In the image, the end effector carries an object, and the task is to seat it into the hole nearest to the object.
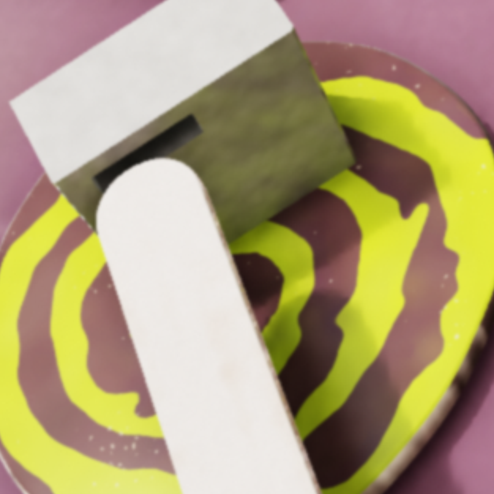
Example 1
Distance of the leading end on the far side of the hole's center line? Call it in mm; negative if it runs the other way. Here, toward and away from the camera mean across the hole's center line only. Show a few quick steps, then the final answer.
Leading end at (138, 172), hole at (147, 155)
Gap along the axis ≈ 4.2 mm
Pushed straight in, it lands at (129, 156)
Its miss has a component of 8.2 px towards the camera
Scale that way ≈ 4.2 px/mm
Offset = 8.2 / 4.2 = 2.0 mm
Answer: -2.0

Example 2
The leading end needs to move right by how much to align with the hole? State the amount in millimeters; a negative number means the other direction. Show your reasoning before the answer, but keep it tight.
Leading end at (138, 172), hole at (147, 155)
Gap along the axis ≈ 4.2 mm
Pushed straight in, it lands at (129, 156)
Its miss has a component of 16.4 px left
Scale that way ≈ 5.74 px/mm
Offset = 16.4 / 5.74 = 2.9 mm
Answer: 2.9

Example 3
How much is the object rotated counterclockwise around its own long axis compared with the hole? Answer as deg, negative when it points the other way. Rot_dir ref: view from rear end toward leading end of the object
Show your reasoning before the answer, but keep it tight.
Across its leading end, its midline runs from (111, 186) to (165, 157)
Matched to the hole, that would run from (111, 185) to (166, 158)
So it's rolled about 2° counterclockwise
Answer: 2
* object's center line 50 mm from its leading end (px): (220, 406)
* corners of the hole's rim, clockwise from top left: (89, 178), (192, 112), (204, 131), (104, 196)
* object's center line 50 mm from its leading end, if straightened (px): (260, 385)
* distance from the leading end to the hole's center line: 3.5 mm
